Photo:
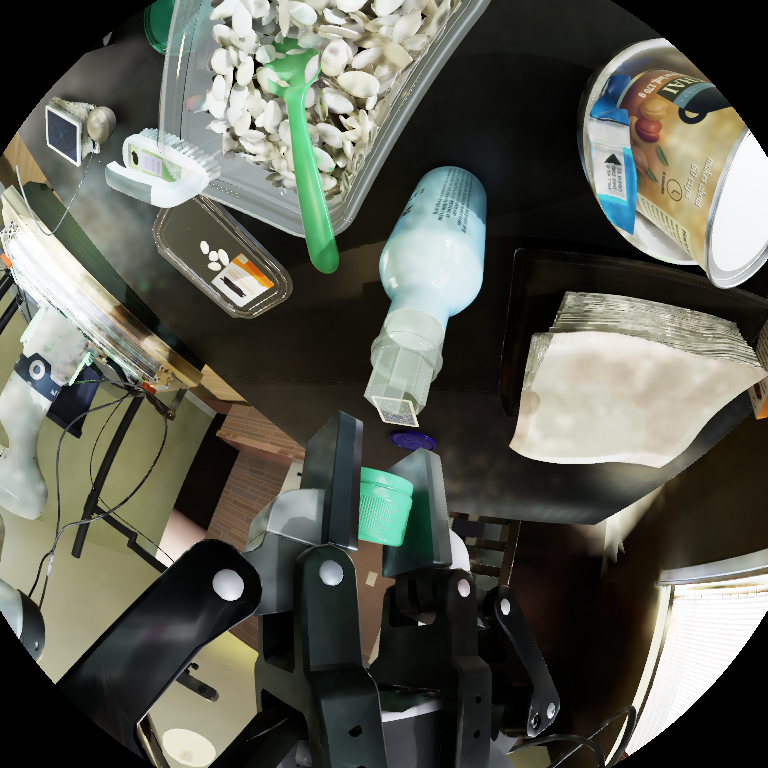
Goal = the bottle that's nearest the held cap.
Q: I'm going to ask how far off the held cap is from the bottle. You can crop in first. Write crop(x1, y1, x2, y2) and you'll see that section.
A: crop(240, 360, 480, 600)
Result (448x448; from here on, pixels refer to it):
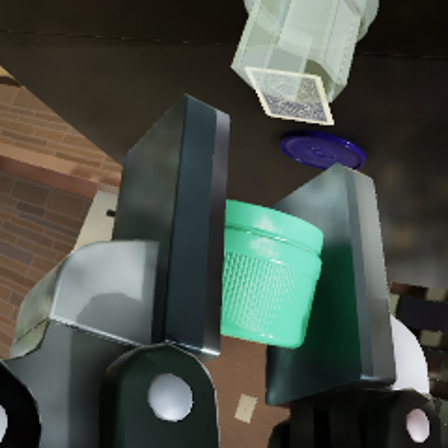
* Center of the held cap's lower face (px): (246, 221)
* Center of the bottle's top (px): (286, 76)
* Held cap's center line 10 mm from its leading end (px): (232, 281)
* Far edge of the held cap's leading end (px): (241, 235)
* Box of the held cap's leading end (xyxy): [169, 194, 323, 242]
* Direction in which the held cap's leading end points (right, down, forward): [0.20, -0.84, 0.50]
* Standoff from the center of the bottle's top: 26.2 mm
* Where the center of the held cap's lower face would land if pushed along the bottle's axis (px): (287, 80)
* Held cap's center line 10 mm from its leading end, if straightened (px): (228, 280)

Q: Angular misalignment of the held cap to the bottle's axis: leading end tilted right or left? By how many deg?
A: 4° left

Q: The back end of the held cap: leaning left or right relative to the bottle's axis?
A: Right

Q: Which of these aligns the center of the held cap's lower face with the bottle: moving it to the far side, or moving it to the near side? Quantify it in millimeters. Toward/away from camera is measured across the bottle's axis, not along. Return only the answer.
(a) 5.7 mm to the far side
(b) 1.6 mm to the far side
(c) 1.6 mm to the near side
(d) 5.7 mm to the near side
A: c

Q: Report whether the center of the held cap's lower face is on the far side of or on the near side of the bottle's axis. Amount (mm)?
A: 1.6 mm to the far side
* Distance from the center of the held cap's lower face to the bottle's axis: 1.7 mm
